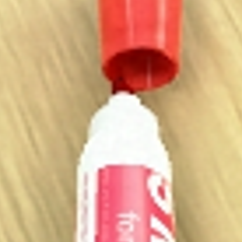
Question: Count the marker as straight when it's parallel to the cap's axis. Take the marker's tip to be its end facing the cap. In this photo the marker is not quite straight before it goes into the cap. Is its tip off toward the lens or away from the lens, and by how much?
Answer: Away from the lens, 16°
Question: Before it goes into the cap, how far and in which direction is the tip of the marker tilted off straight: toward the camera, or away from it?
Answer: 16° away from the camera
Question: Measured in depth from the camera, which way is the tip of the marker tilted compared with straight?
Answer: Away from the camera
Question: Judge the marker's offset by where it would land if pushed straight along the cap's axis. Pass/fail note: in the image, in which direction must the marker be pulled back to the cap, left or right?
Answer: Right
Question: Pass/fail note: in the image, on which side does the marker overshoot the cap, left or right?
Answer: Left
